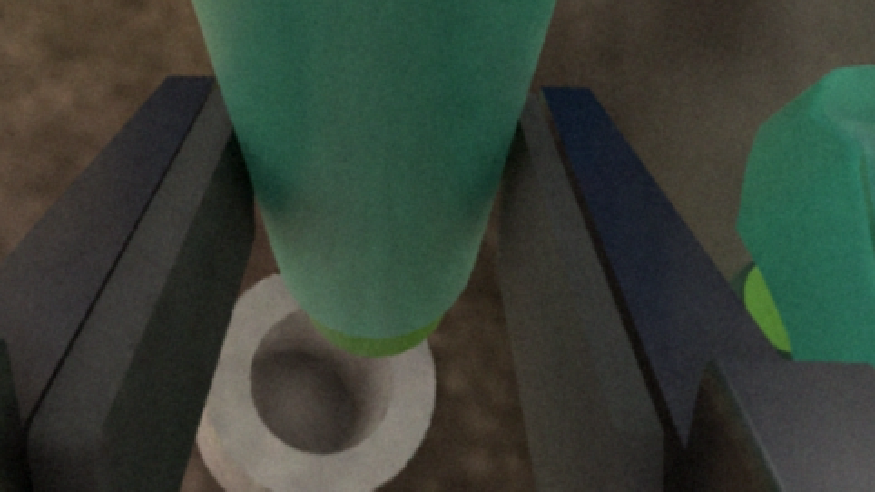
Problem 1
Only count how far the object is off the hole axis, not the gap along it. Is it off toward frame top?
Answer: Yes
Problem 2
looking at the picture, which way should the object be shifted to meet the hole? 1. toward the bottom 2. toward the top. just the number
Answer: 1
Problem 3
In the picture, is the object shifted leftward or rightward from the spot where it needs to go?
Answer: It's shifted rightward.
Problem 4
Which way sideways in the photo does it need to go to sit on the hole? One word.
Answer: left
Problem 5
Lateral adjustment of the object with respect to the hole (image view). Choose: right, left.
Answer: Left
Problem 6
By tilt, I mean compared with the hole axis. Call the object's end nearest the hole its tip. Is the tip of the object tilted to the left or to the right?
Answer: The tip is tilted to the right.
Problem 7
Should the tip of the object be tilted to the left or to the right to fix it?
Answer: The tip should be tilted to the left.
